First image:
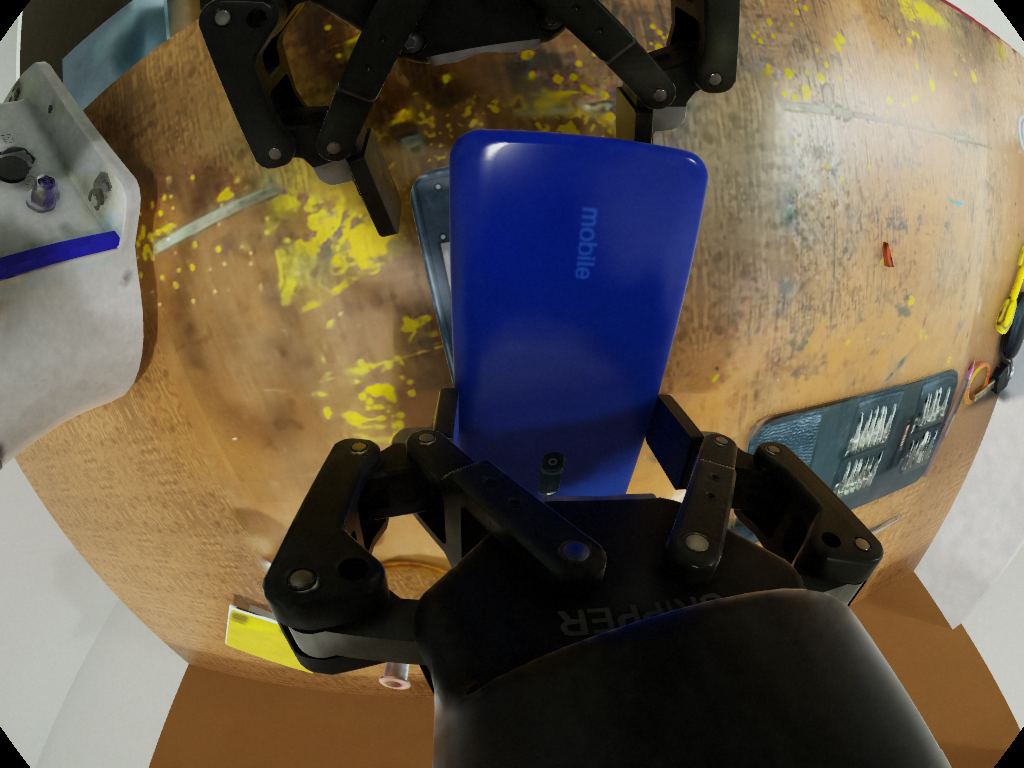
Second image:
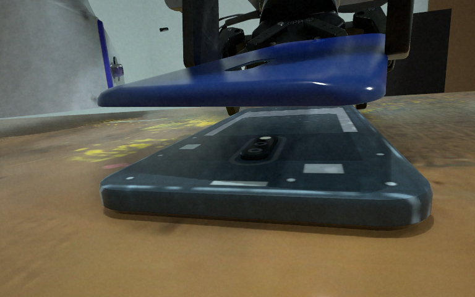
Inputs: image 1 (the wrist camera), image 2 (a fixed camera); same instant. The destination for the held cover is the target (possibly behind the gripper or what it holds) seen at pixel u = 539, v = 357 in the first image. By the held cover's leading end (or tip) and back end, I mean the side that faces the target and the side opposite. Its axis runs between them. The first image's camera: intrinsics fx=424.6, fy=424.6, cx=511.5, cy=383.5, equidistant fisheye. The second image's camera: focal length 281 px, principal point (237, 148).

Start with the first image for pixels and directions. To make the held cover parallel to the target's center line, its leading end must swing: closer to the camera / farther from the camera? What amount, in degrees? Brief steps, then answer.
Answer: Leading end at (562, 376)
10 mm back along its center line: (566, 392)
If it were straight, that would be at (566, 388)
The difference has a component of 3.6 px farther from the camera
At about 2.51 px/mm, that's 3.6 / 2.51 = 1.4 mm
Its back end leans asin(1.4 / 10) = 8° that way, so its leading end points closer to the camera
Answer: Farther, 8°
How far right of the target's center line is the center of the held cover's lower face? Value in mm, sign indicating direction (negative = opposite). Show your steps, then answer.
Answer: Leading end at (562, 376), target at (539, 357)
Gap along the axis ≈ 29.5 mm
Pushed straight on, it lands at (553, 345)
Its miss has a component of 16.6 px right
Scale that way ≈ 2.32 px/mm
Offset = 16.6 / 2.32 = 7.2 mm
Answer: +7.2
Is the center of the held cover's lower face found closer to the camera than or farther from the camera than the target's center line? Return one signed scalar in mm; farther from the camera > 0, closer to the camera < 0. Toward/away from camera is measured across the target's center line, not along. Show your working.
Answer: The first image: leading end at (562, 376), target at (539, 357)
The second image: leading end at (294, 60), target at (281, 123)
Let g be the gap along the axis, d the offset away from the first image's camera, and s the offset to the right in the first image
s ≈ 7.2 mm
In the first image it looks 8.4 mm out along the axis: 0.41 g + 0.91 d - 0.04 s = 8.4
In the second image it looks 29.7 mm out along the axis: 0.99 g - 0.16 d - 0.01 s = 29.7
Solving: g = 29.5 mm, d = -3.7 mm
Answer: -3.7
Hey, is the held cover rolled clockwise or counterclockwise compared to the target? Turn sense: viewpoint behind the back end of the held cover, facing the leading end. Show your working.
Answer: Across its leading end, its midline runs from (453, 374) to (661, 377)
Matched to the target, that would run from (456, 392) to (664, 360)
So it's rolled about 11° clockwise
Answer: Clockwise
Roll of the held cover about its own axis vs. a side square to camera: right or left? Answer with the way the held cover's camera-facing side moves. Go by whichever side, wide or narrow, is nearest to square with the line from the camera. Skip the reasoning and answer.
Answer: Right
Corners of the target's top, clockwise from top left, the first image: (403, 175), (610, 142), (632, 488), (486, 510)
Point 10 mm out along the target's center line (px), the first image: (541, 367)
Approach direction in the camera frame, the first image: [-0.02, -0.46, 0.89]
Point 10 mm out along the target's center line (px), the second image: (280, 103)
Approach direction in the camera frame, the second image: [0.08, 0.97, 0.24]
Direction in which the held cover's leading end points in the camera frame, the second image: [0.12, 0.92, 0.37]
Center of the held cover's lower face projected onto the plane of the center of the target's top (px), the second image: (296, 121)
